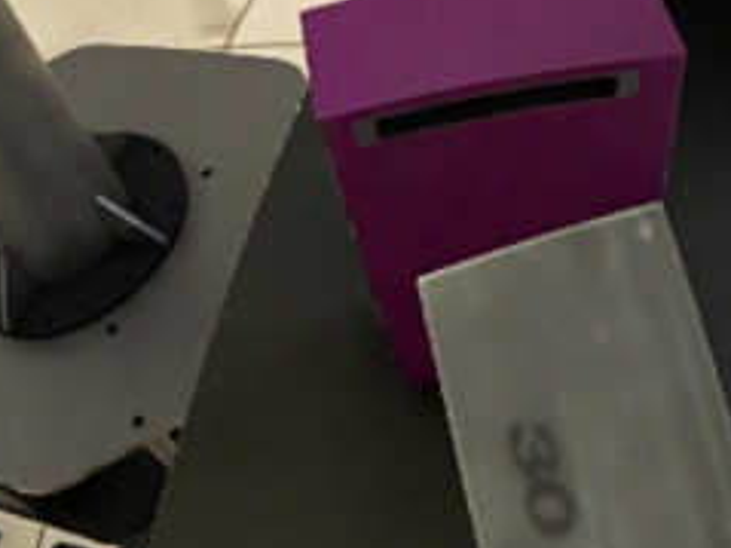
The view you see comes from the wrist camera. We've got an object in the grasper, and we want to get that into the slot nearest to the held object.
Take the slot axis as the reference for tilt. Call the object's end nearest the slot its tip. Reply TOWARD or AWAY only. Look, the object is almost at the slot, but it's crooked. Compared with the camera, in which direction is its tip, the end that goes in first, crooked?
TOWARD
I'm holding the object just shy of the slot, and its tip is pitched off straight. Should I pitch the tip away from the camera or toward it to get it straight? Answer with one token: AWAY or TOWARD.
AWAY
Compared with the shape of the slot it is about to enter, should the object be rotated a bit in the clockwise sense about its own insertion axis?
Yes
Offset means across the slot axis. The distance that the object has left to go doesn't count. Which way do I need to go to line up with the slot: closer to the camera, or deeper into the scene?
Deeper into the scene.
